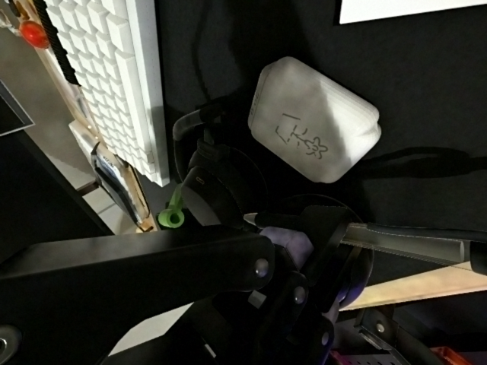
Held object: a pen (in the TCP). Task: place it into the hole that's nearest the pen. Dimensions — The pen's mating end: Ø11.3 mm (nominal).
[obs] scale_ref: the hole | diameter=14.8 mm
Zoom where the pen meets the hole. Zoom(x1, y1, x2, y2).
zoom(150, 100, 310, 260)
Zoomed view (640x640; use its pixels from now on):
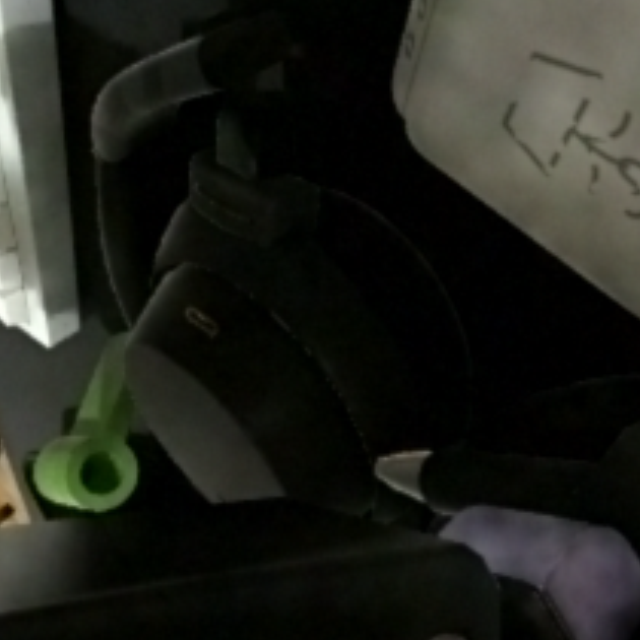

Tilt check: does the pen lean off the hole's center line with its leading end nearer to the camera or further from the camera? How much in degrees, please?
1° further

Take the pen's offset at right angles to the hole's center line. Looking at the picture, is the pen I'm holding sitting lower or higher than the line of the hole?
higher

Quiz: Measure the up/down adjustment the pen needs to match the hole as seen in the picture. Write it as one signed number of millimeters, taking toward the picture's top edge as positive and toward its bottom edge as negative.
-6.5 mm
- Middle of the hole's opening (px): (102, 473)
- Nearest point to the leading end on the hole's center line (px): (378, 503)
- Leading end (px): (382, 468)
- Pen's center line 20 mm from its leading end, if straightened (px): (454, 471)

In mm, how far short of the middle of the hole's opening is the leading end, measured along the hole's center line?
Unclear from this far: roughly 136 to 166 mm. A closer look would help.

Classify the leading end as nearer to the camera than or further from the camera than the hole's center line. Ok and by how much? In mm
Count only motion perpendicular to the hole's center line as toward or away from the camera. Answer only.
0.3 mm further
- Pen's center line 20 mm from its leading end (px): (453, 479)
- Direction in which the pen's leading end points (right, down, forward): [-0.58, 0.04, 0.81]

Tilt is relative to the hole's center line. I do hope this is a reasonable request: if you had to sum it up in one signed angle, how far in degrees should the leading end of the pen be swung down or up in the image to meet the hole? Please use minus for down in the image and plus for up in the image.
-4°
